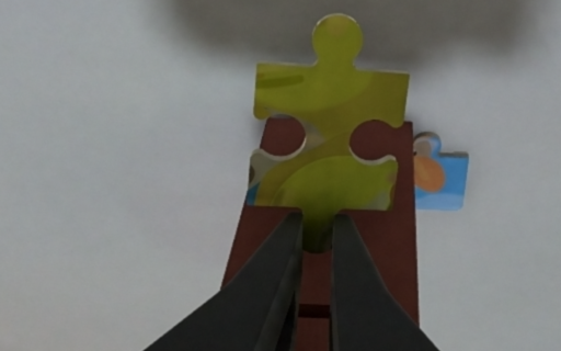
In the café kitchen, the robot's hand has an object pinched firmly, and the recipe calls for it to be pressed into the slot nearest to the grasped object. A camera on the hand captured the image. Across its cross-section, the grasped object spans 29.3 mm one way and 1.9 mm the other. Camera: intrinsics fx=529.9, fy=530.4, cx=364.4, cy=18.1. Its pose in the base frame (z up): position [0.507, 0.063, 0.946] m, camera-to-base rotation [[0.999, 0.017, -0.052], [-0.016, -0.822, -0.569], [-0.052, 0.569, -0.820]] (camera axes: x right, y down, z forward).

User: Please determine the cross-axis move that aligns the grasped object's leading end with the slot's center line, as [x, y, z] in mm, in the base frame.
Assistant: [-0.6, 0.0, -1.7]
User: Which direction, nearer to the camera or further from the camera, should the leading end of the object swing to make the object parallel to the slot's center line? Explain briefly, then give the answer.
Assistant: Leading end at (315, 250)
30 mm back along its center line: (329, 114)
If it were straight, that would be at (304, 152)
The difference has a component of 44.0 px further from the camera
At about 4.01 px/mm, that's 44.0 / 4.01 = 11.0 mm
Its tail end leans asin(11.0 / 30) = 22° that way, so its leading end points nearer to the camera
So: Further
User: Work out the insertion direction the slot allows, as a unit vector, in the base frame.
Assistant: [0.00, -1.00, 0.00]
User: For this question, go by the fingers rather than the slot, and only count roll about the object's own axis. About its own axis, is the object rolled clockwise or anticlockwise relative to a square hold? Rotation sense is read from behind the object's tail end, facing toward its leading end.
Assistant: Anticlockwise
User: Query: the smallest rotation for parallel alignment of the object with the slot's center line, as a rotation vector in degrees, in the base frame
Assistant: [24, 0, 6]
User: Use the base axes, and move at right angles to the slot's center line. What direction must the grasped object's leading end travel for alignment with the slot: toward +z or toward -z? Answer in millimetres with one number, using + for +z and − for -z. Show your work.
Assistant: Move to the right ≈ -0.2 mm, along [0.97, 0.00, -0.24]
Move further from the camera ≈ 1.8 mm, along [-0.24, 0.00, -0.97]
z: -0.2 × -0.24 + 1.8 × -0.97 = -1.7 mm
So: -1.7
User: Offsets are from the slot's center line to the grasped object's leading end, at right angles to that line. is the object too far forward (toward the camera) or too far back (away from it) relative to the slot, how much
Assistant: too far forward, 1.8 mm
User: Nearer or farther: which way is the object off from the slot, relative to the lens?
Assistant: Nearer
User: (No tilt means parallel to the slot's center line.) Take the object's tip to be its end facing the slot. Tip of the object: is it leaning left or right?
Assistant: Left.
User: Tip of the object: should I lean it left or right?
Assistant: Right.
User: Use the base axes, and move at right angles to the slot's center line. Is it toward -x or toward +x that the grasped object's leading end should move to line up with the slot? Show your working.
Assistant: Move to the right ≈ -0.2 mm, along [0.97, 0.00, -0.24]
Move further from the camera ≈ 1.8 mm, along [-0.24, 0.00, -0.97]
x: -0.2 × 0.97 + 1.8 × -0.24 = -0.6 mm
So: -x
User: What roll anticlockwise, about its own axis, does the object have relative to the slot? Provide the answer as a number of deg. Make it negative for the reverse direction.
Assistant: 8
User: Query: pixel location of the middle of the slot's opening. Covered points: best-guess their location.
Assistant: (322, 311)
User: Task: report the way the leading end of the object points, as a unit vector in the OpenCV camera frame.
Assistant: [-0.11, 0.98, 0.19]
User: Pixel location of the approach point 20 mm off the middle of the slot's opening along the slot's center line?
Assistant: (316, 264)
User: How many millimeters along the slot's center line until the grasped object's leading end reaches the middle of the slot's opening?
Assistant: 27.9 mm
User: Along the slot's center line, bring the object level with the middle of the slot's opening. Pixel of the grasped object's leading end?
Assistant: (324, 318)
